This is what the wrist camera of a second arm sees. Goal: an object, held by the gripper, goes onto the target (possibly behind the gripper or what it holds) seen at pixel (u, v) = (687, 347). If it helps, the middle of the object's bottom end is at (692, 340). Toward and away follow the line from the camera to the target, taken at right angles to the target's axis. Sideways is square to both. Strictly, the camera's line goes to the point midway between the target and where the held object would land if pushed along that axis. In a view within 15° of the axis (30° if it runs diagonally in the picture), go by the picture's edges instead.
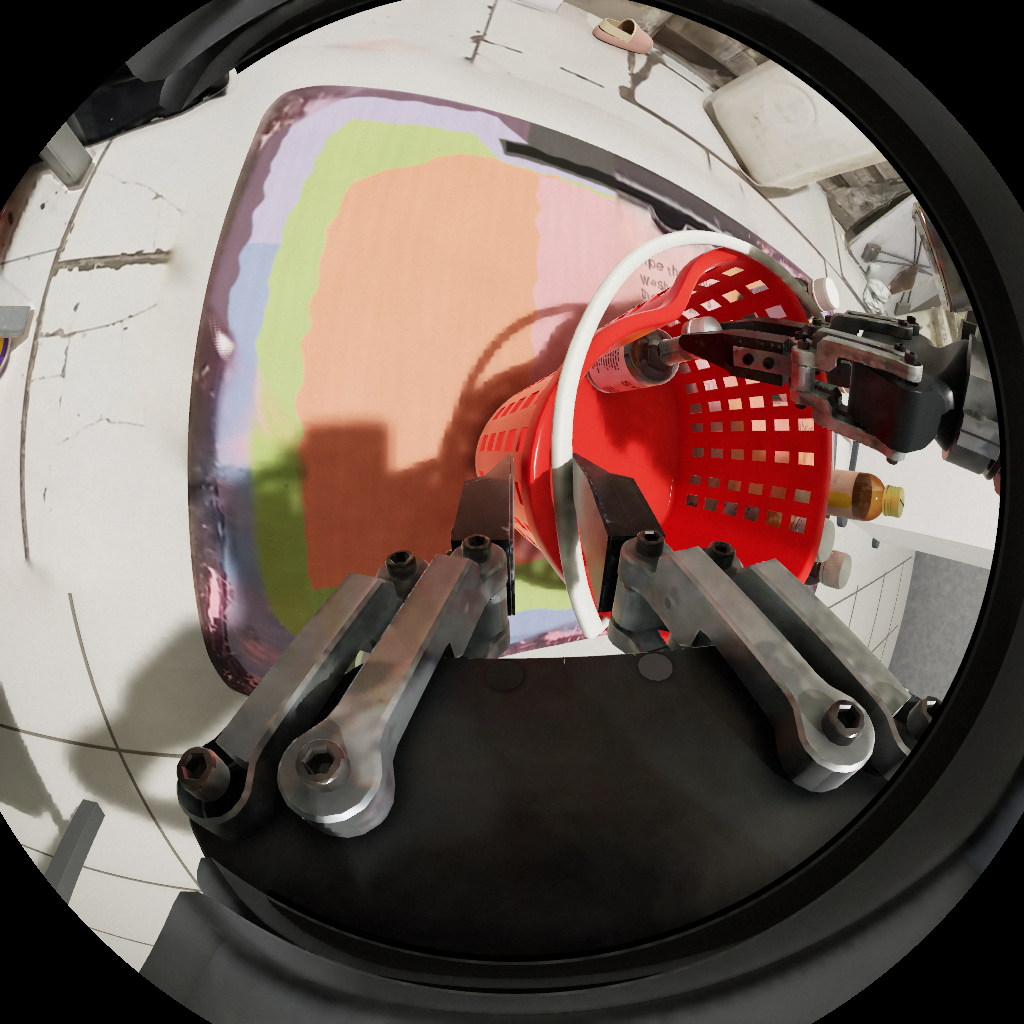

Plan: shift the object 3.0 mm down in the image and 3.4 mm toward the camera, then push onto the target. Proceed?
Not yet. Swing the object's rear end 8.3° toward the camera, pivoting on its leading end. Then make that move, and push it straight on.
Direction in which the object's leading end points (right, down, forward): [-0.48, -0.07, 0.87]
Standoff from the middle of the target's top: 2.4 mm
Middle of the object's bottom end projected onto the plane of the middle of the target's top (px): (689, 341)
